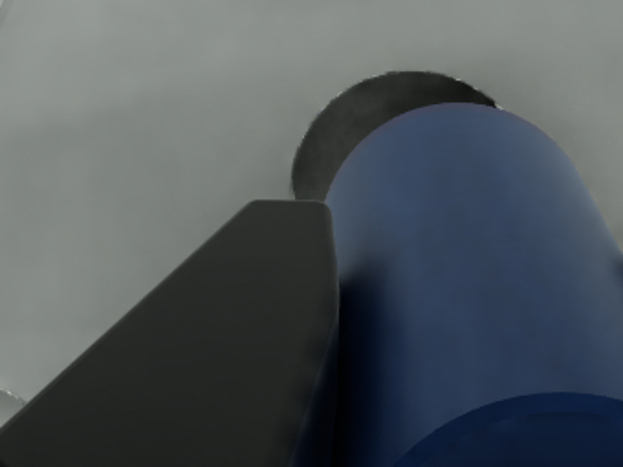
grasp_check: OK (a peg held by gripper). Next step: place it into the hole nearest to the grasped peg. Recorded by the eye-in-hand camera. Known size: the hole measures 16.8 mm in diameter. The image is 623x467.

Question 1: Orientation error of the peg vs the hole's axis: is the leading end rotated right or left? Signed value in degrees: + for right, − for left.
-0.9
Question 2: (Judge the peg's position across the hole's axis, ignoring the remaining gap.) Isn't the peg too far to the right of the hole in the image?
Yes
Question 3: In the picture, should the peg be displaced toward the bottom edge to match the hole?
Yes
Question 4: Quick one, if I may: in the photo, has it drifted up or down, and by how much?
Up, 1 mm
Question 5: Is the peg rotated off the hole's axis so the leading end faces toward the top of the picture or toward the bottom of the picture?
up
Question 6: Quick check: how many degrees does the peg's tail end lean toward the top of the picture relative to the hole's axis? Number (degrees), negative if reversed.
-6.3
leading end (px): [456, 235]
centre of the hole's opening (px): [412, 194]
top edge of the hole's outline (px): [412, 70]
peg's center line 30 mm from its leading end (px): [515, 417]
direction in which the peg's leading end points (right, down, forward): [0.01, -0.06, 1.00]
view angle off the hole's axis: 8.7°
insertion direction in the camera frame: [0.02, 0.05, 1.00]
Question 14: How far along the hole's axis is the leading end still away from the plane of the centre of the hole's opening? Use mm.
Can't tell exactly from nearly end-on: roughly 19 to 35 mm. A side view would settle it.
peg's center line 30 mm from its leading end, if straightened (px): [505, 344]
